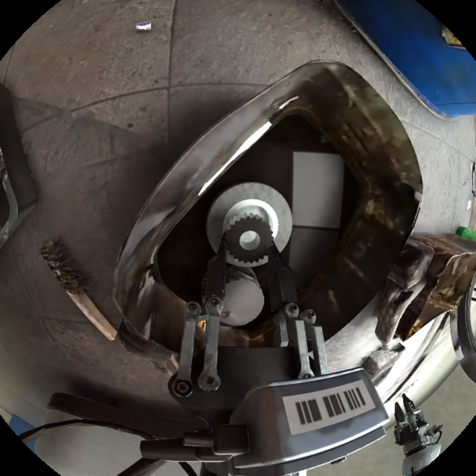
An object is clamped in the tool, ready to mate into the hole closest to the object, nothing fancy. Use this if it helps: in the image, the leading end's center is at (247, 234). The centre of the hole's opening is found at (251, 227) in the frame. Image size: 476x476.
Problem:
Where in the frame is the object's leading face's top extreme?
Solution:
(247, 211)

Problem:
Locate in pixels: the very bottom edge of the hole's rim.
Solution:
(250, 248)

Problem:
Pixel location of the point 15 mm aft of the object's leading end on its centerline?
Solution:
(249, 238)

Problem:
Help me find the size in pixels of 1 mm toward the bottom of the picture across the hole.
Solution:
1.0

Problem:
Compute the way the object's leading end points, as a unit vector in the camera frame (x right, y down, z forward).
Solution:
[-0.06, -0.27, 0.96]

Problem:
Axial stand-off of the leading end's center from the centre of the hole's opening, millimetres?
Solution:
Hard to tell from this far: about 4 to 24 mm. A closer look would settle it.

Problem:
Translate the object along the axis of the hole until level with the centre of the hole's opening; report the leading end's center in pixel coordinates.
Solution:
(243, 228)

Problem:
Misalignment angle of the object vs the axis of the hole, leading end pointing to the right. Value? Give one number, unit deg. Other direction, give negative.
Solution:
5
